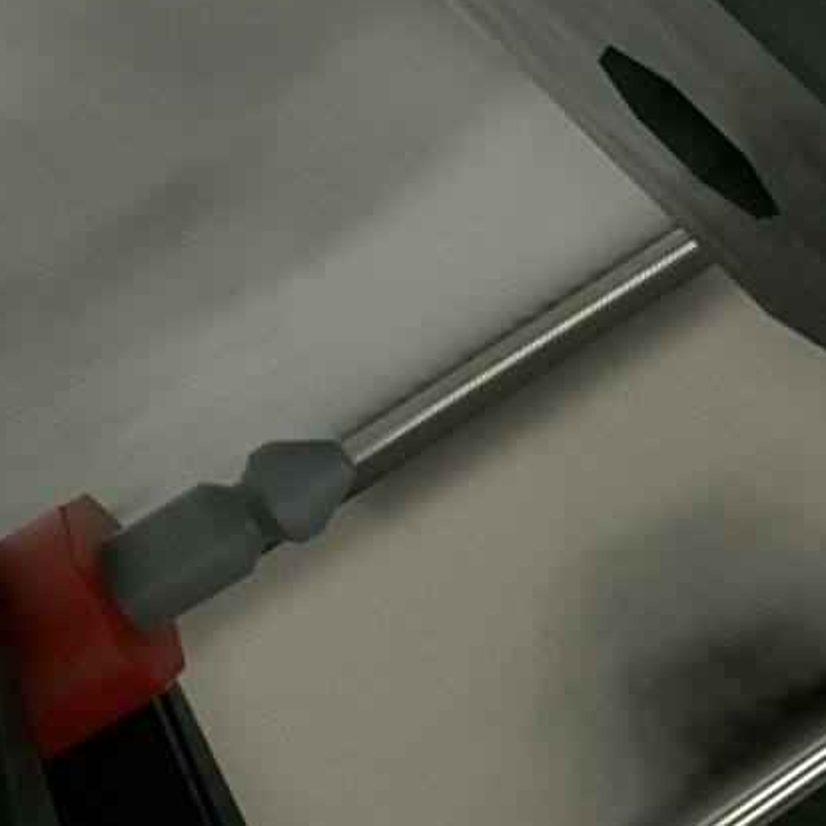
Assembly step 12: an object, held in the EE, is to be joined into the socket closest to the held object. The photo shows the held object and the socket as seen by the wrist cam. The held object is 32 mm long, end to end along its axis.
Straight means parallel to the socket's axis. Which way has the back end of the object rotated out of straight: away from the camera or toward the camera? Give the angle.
Away from the camera, 6°

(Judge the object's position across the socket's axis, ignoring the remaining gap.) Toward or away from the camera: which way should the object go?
Toward the camera

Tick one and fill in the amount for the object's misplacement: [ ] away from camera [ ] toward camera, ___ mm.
Away from camera, 3.8 mm

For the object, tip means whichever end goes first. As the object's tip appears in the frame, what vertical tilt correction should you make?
Tip tilted up
